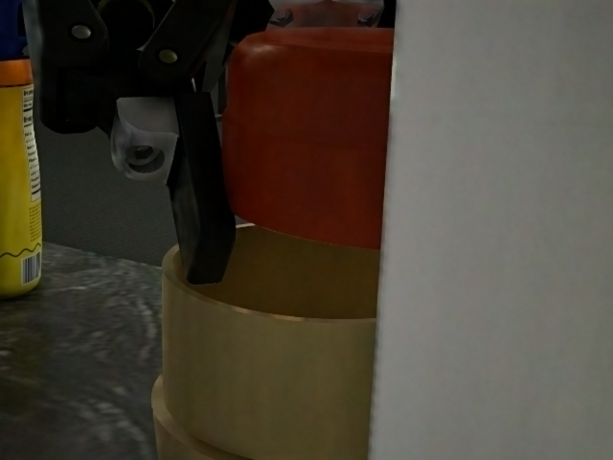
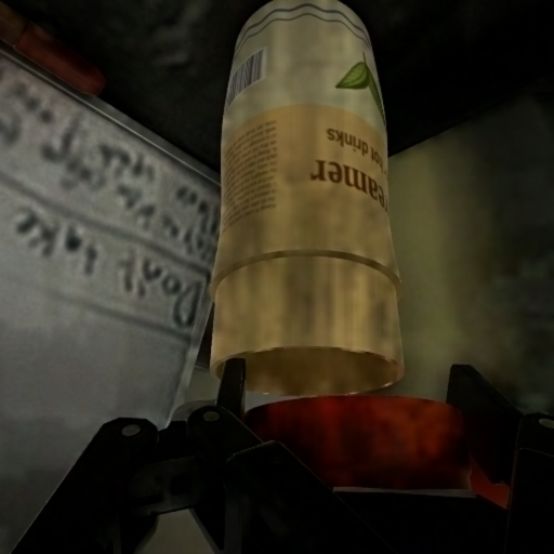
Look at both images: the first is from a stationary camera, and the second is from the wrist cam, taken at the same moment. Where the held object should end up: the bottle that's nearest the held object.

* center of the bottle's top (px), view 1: [320, 263]
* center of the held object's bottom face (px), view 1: [395, 202]
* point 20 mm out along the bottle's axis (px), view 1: [324, 172]
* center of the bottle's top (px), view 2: [304, 376]
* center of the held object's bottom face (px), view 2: [348, 417]
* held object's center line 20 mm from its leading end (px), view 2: [352, 480]
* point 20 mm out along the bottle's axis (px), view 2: [305, 435]
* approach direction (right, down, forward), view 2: [0.01, -0.89, 0.45]
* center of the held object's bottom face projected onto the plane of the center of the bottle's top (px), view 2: [346, 379]
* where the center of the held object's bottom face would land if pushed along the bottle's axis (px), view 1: [391, 262]
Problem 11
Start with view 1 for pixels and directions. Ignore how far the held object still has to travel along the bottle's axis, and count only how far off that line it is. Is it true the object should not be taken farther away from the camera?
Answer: Yes
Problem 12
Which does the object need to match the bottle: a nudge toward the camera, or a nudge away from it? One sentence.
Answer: It needs a nudge toward the camera.
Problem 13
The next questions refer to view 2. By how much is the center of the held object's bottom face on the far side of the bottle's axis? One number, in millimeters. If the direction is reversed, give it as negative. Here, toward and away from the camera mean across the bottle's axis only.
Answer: 5.0
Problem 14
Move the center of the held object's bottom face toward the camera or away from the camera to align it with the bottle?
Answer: toward
